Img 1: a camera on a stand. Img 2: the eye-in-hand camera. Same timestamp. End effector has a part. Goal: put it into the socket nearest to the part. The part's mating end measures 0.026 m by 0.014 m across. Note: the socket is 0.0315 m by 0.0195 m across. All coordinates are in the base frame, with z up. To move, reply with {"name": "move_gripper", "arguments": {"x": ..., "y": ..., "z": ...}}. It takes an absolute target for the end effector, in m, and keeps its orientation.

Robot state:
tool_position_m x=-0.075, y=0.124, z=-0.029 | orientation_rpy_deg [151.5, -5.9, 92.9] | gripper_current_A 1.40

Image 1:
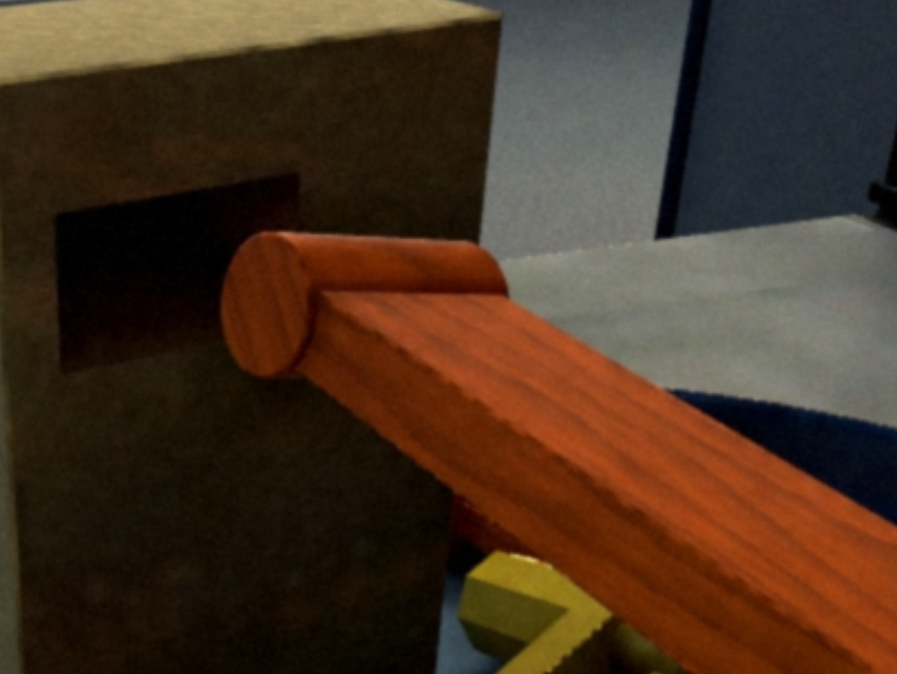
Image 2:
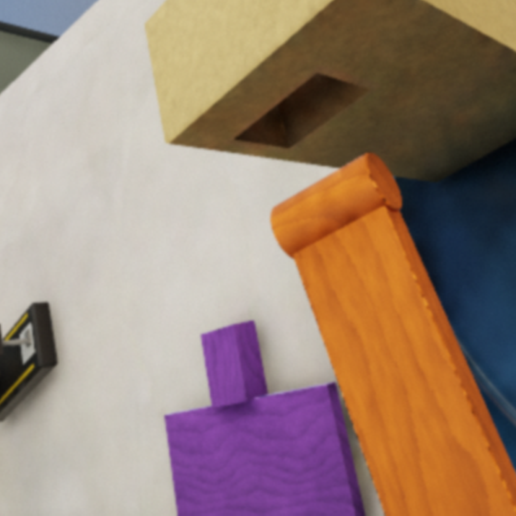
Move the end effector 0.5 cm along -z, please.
{"name": "move_gripper", "arguments": {"x": -0.075, "y": 0.124, "z": -0.034}}
